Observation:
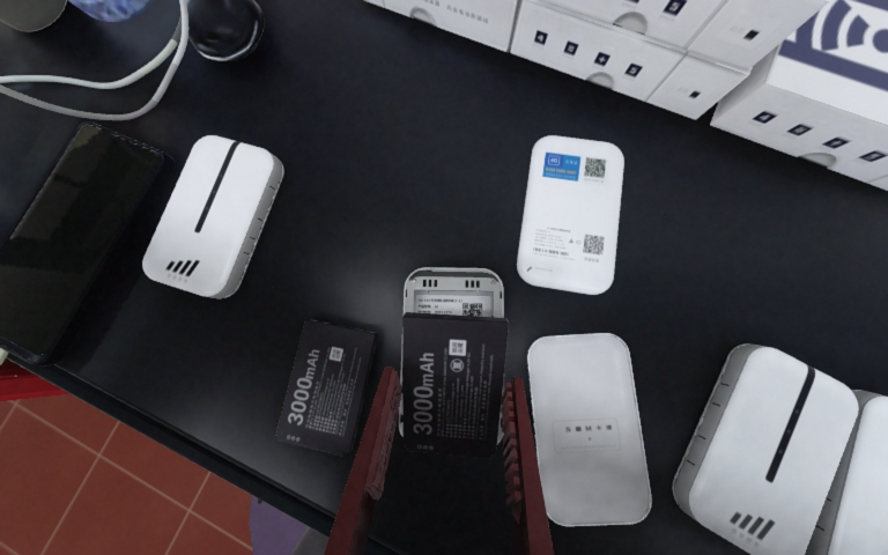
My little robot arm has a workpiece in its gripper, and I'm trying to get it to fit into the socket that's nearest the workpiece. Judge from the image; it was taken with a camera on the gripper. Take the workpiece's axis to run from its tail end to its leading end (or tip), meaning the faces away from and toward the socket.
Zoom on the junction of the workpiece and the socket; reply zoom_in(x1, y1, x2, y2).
zoom_in(280, 200, 630, 550)
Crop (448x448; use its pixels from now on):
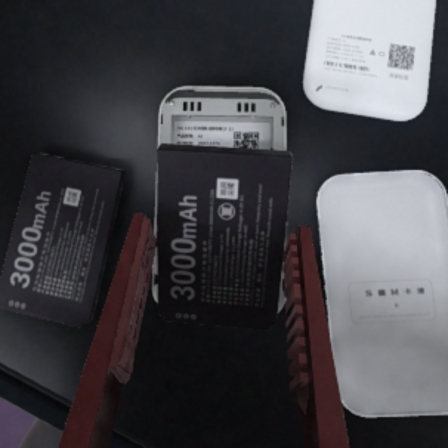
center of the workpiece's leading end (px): (220, 235)
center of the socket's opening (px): (220, 197)
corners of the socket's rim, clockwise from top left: (170, 113), (274, 115), (274, 287), (164, 283)
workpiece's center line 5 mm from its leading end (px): (219, 243)
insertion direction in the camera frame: [0.04, 0.14, 0.99]
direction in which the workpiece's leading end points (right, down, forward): [0.07, -0.24, 0.97]

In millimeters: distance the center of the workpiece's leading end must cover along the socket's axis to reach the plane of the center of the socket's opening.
Unclear when looking along the axis: about 9 to 27 mm. A side view would settle it.
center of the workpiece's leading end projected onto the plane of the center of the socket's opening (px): (221, 222)

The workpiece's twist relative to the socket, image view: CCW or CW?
CW

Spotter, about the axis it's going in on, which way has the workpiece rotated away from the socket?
Clockwise

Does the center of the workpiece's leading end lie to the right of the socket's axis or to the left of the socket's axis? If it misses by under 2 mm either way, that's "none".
none

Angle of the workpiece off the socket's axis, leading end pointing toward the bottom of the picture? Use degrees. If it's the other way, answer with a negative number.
-22

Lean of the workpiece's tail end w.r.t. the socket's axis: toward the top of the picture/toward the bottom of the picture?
down

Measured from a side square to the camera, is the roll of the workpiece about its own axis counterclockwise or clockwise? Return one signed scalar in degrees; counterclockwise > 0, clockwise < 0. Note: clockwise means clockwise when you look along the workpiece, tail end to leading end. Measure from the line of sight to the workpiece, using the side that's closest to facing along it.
1

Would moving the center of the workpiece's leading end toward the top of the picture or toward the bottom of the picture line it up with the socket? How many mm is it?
up, 11.2 mm

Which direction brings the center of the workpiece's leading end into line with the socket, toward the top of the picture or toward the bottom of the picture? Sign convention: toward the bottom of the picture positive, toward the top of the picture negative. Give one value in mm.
-11.2
